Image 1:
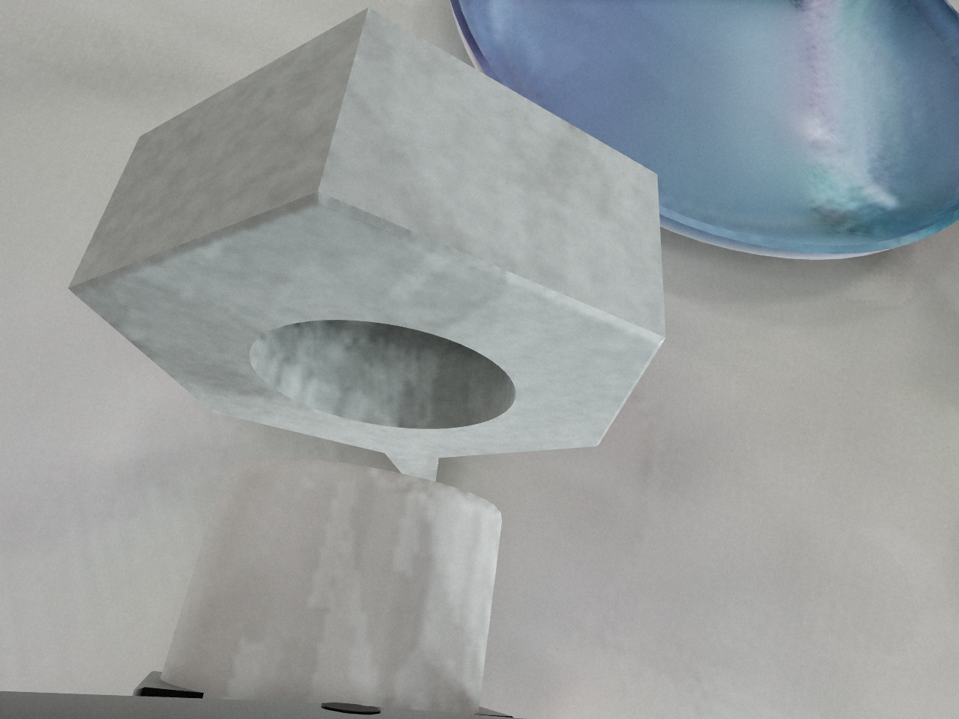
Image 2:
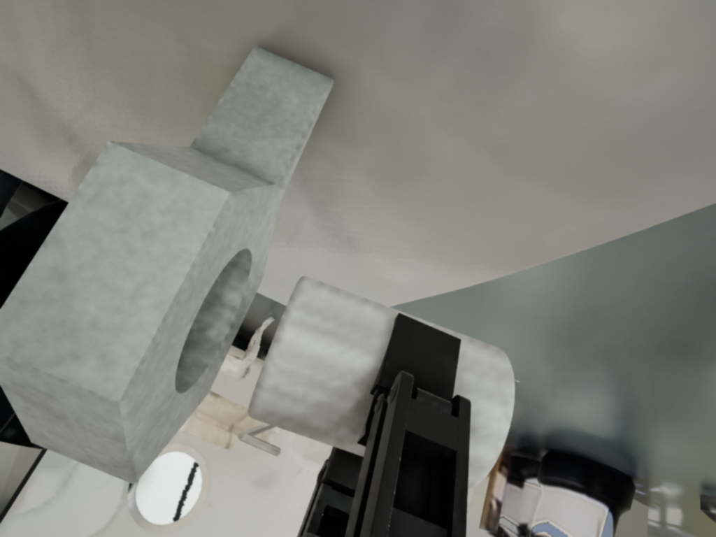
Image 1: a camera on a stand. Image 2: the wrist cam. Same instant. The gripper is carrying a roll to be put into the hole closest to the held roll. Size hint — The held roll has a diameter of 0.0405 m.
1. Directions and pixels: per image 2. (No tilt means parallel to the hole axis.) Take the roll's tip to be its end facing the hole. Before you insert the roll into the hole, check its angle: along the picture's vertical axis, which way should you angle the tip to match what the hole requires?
Up
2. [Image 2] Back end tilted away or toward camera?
away
